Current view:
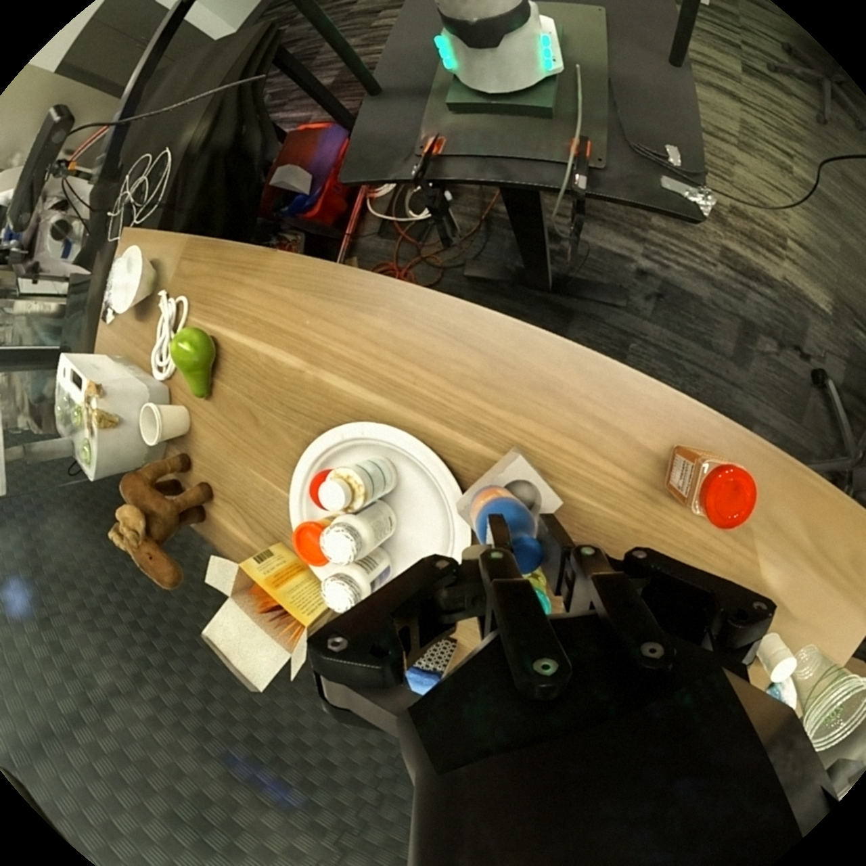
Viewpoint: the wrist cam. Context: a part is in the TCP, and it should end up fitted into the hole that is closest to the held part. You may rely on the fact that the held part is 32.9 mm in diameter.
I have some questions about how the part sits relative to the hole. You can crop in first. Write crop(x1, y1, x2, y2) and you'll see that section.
crop(400, 430, 600, 630)
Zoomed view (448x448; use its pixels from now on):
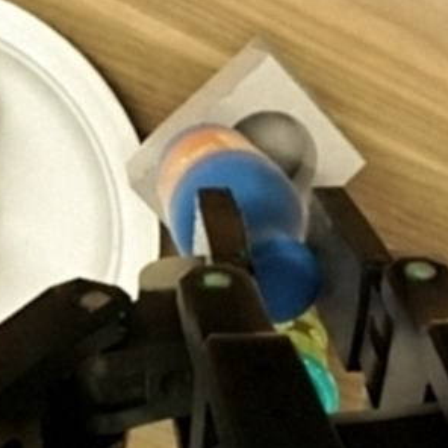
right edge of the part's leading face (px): (259, 173)
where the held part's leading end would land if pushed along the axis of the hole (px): (201, 165)

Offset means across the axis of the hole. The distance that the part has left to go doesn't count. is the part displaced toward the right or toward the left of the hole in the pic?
toward the left

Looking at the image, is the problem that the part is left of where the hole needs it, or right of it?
It's left of it.
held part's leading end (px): (207, 174)

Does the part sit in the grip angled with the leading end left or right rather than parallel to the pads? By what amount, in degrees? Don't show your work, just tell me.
left, 1 deg
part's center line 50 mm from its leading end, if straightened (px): (232, 215)
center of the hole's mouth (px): (268, 161)
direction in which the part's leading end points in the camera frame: [0.03, 0.00, 1.00]

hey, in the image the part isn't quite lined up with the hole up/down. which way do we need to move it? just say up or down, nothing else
up
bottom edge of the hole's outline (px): (266, 211)
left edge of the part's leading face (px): (154, 174)

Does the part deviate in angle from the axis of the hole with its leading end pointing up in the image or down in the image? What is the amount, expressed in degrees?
down, 1 deg

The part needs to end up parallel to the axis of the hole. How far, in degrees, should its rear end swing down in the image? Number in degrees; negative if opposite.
1
